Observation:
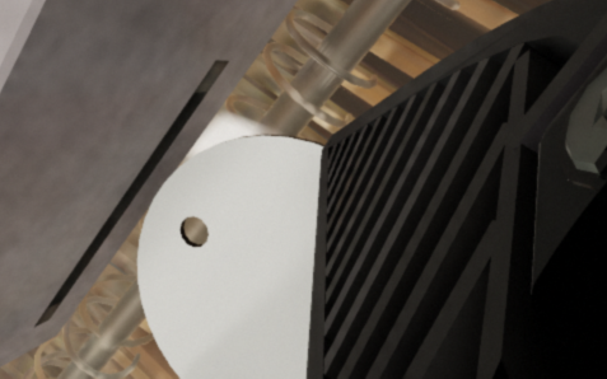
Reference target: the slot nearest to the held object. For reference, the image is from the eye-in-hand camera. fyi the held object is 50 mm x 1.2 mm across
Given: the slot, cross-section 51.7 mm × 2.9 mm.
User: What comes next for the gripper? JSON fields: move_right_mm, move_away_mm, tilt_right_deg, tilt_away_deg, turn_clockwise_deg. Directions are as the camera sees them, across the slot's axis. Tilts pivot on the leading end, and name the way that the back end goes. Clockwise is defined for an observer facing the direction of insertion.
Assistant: {"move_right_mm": -5.5, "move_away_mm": 0.4, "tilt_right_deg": -10, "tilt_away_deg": -1, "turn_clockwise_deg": -2}
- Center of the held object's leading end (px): (155, 198)
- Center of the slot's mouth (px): (119, 210)
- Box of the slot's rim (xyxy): [47, 91, 206, 308]
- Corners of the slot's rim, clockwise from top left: (195, 92), (206, 91), (61, 301), (47, 308)
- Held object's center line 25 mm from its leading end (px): (276, 294)
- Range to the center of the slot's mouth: 8.8 cm
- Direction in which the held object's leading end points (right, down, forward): [-0.80, -0.56, 0.20]
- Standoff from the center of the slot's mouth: 0.2 cm
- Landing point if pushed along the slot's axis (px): (146, 188)
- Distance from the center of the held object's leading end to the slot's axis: 0.6 cm
